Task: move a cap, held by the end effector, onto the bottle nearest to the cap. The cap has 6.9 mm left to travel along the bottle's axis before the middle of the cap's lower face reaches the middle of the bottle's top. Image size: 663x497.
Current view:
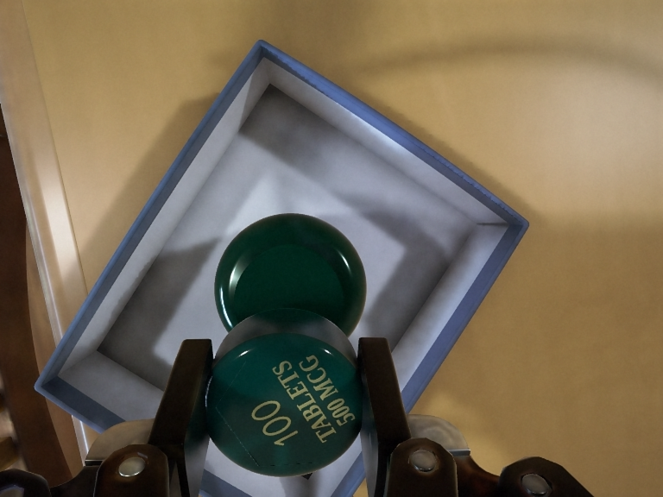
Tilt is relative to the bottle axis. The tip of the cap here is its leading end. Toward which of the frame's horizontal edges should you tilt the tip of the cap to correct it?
Toward the bottom edge
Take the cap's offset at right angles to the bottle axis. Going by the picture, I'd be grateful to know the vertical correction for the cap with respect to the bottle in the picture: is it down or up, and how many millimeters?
Up, 18.7 mm
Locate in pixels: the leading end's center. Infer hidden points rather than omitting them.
(286,374)
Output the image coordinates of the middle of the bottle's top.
(288,302)
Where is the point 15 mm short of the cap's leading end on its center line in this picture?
(284,405)
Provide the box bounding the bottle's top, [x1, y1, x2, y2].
[233, 247, 343, 356]
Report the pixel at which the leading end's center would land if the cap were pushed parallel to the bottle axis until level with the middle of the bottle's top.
(287,367)
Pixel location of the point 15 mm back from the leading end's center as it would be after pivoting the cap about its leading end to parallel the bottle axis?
(284,392)
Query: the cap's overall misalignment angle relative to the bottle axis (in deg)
13°
